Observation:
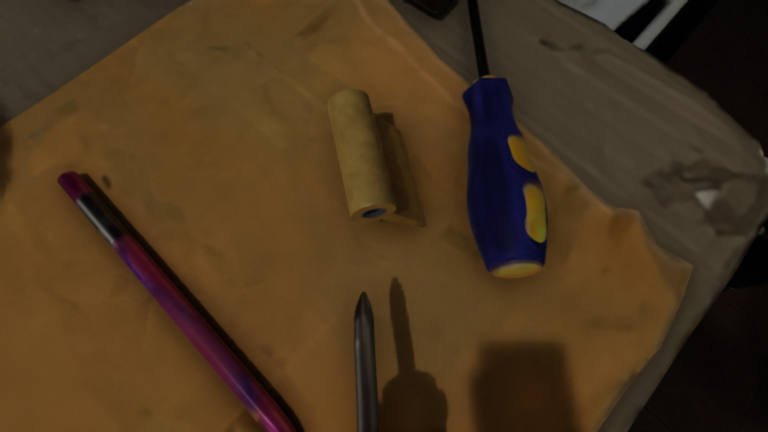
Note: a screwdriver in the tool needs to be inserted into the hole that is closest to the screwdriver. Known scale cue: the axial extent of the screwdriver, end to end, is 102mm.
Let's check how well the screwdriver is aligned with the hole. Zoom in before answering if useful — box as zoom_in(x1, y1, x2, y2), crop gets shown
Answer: zoom_in(250, 160, 490, 400)
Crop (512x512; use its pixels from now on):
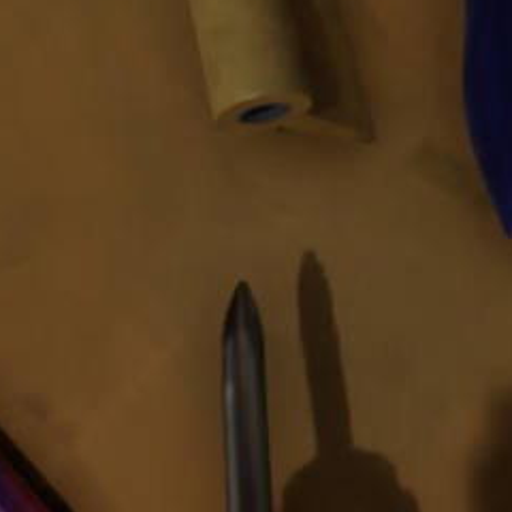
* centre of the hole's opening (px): [264, 113]
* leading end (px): [242, 282]
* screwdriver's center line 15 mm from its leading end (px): [244, 390]
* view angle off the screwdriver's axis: 70°
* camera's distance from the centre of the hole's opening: 13.6 cm
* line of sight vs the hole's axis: 70°
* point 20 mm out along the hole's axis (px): [292, 236]
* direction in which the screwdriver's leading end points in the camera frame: [-0.04, -0.86, 0.51]
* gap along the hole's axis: 25.9 mm
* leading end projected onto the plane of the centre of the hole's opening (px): [207, 114]
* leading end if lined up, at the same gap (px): [301, 274]
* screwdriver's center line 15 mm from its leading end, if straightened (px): [264, 390]

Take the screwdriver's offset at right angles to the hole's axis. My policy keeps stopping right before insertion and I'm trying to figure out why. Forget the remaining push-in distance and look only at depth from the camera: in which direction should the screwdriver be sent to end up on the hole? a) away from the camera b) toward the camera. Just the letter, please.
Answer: a

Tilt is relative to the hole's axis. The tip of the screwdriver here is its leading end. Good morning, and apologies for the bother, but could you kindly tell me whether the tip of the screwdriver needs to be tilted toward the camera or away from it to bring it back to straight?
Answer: Toward

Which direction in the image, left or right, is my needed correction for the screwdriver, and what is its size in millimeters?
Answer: Right, 8.5 mm

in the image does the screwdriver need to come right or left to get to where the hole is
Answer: right

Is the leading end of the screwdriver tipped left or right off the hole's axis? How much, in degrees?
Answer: 10° right

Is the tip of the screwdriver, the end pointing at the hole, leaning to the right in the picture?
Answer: Yes
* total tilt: 15°
